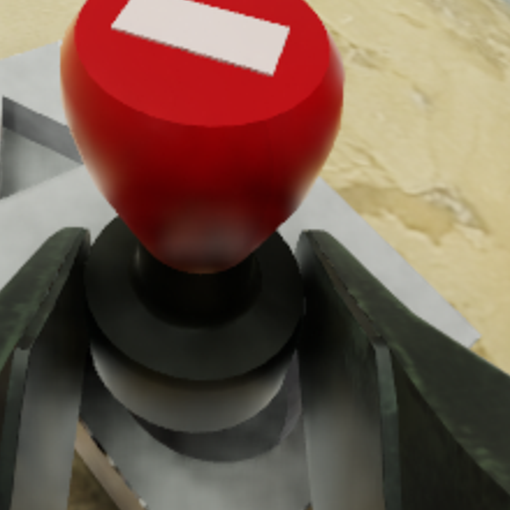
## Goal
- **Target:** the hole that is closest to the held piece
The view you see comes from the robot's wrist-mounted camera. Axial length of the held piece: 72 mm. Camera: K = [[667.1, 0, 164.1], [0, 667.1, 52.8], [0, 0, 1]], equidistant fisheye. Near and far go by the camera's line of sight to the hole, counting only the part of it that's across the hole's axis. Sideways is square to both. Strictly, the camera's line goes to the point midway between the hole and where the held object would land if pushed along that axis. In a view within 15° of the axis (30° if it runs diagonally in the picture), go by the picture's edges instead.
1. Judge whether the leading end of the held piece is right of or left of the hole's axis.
left
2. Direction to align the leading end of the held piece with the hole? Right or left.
right
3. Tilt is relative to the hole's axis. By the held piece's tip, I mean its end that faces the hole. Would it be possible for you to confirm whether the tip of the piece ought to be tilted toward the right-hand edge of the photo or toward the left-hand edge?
It ought to be tilted toward the left-hand edge.
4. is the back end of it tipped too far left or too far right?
left
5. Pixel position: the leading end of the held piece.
(188, 340)
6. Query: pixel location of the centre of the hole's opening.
(210, 365)
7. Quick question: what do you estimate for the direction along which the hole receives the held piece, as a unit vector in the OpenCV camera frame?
[-0.18, 0.75, 0.63]
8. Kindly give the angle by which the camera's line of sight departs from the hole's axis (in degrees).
27°
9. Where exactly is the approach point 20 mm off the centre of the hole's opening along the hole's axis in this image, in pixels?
(237, 320)
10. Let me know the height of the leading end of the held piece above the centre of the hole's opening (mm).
4.9 mm
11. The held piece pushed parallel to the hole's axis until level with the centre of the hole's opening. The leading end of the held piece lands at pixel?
(183, 350)
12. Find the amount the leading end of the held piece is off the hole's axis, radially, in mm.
6.0 mm
